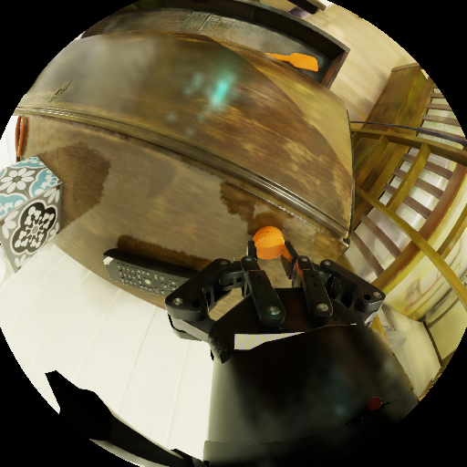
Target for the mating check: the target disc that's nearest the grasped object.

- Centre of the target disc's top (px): (268, 245)
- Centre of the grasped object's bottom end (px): (268, 243)
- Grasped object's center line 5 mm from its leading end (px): (269, 247)
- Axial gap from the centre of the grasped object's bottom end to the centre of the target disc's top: 3 mm
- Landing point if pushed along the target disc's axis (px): (268, 241)
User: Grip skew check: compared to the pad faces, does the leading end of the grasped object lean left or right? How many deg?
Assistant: Can't tell exactly from this view: somewhere between 27° left and 7° right. A closer look or another angle would help.
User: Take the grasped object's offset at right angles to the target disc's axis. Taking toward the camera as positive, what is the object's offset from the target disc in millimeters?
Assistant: 4 mm
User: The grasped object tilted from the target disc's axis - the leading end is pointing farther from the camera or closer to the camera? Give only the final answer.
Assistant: Closer
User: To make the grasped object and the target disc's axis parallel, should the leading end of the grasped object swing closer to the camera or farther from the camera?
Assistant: Farther
